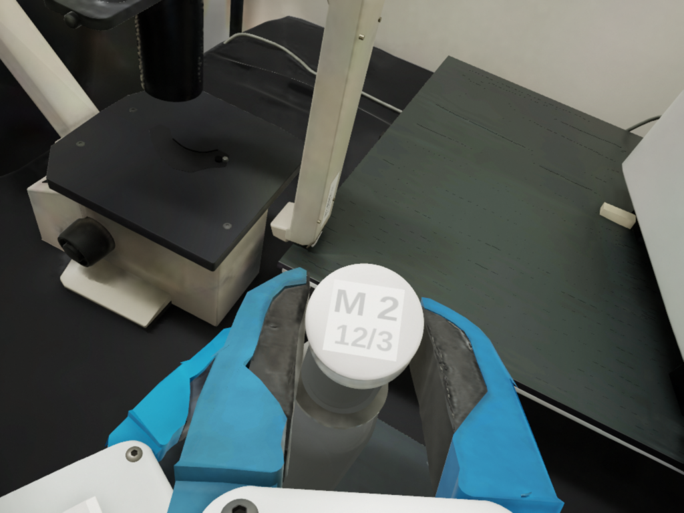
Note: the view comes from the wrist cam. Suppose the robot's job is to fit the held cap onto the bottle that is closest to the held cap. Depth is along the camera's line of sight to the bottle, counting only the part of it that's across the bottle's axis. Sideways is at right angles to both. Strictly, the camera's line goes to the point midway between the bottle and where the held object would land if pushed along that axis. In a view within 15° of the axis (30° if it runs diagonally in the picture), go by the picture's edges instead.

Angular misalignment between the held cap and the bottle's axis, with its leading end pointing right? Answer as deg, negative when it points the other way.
3
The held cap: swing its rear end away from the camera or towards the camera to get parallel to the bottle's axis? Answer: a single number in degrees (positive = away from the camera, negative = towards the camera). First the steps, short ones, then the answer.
If it were straight, the held cap would be seen about 35° from end-on
It's seen about 10° from end-on
Its rear end leans 35 - 10 = 25° towards the camera, so its leading end points away from the camera
=> 25
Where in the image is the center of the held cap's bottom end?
[362, 333]
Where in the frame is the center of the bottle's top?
[353, 347]
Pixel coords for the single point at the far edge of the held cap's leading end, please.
[383, 285]
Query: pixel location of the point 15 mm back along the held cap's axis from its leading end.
[363, 325]
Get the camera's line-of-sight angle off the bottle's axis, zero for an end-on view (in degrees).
33
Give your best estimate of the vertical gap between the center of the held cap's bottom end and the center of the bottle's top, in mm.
11.2
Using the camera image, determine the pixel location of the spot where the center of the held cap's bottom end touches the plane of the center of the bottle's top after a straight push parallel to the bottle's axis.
[355, 347]
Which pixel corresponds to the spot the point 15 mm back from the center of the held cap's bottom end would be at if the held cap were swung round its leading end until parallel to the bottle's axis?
[372, 311]
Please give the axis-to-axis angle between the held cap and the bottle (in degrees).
26
